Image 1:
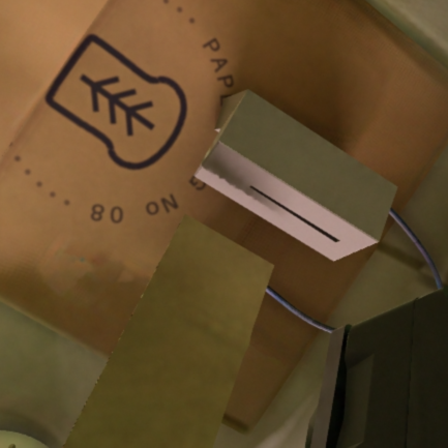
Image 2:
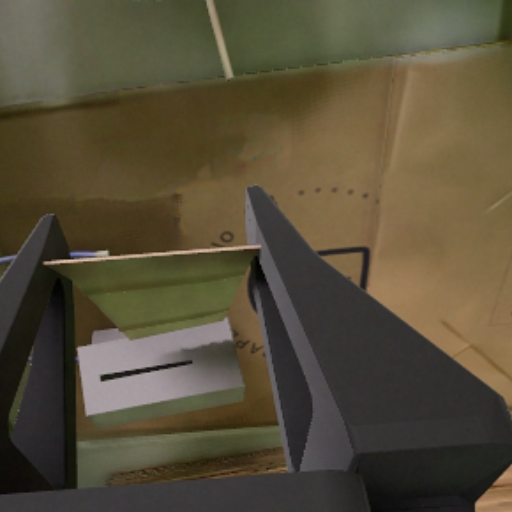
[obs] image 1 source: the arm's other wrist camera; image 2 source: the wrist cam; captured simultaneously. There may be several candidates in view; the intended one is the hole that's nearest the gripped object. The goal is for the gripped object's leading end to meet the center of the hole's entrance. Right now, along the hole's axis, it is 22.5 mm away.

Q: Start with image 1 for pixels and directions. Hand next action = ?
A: Tilt the gripped object's back end 4° left and 15° away from the camera, pivoting on its leading end. Move the gripped object 20.6 mm right and 4.0 mm towards the camera. Then guide it straight in.
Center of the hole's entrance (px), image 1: (294, 214)
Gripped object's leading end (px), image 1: (230, 240)
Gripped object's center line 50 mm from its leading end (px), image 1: (187, 341)
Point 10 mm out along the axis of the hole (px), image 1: (286, 233)
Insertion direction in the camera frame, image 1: [0.40, -0.79, 0.46]
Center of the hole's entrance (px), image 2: (145, 369)
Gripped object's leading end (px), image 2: (176, 330)
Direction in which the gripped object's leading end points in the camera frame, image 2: [0.12, 0.09, 0.99]
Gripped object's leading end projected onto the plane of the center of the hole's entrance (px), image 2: (179, 346)
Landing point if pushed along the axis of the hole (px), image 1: (251, 198)
